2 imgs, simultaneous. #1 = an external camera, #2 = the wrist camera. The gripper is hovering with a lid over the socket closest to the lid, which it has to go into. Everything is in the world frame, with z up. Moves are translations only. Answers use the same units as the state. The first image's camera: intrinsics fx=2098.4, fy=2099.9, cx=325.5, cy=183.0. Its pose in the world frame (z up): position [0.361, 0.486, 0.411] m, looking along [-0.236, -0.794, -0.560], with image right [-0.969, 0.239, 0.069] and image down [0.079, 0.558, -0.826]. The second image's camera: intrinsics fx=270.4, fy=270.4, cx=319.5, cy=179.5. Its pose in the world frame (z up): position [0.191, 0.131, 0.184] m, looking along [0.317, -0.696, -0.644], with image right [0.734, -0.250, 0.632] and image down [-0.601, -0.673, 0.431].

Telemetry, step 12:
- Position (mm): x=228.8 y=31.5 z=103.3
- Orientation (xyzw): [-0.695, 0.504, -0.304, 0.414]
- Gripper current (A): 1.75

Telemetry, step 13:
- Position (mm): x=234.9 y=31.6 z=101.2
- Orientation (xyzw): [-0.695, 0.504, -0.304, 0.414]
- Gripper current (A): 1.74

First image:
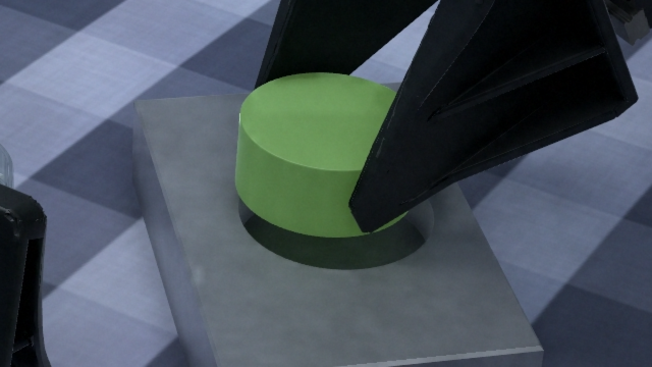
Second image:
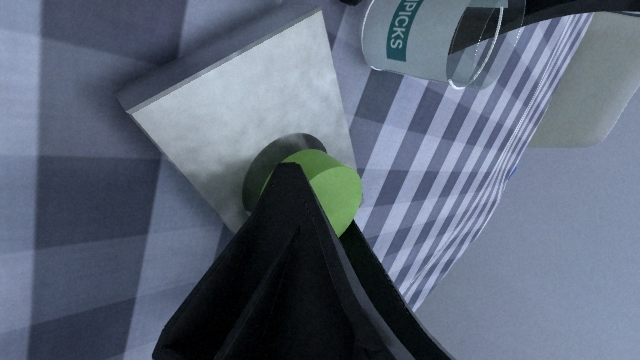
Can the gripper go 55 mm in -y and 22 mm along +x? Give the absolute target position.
x=256.9 y=-23.4 z=101.2

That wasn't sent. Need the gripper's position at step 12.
x=228.8 y=31.5 z=103.3

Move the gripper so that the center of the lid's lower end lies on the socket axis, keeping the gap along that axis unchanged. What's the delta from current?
x=-1.7 y=7.2 z=0.0
